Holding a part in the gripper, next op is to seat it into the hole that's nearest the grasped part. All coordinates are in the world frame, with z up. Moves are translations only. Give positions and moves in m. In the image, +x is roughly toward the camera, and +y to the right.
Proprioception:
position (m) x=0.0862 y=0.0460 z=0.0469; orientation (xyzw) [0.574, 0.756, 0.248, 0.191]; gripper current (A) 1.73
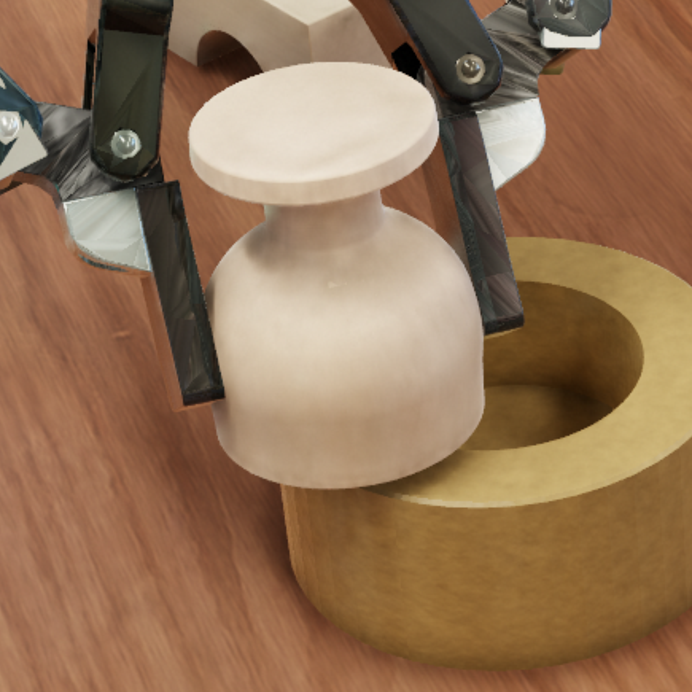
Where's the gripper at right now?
x=0.0862 y=0.0460 z=0.0469
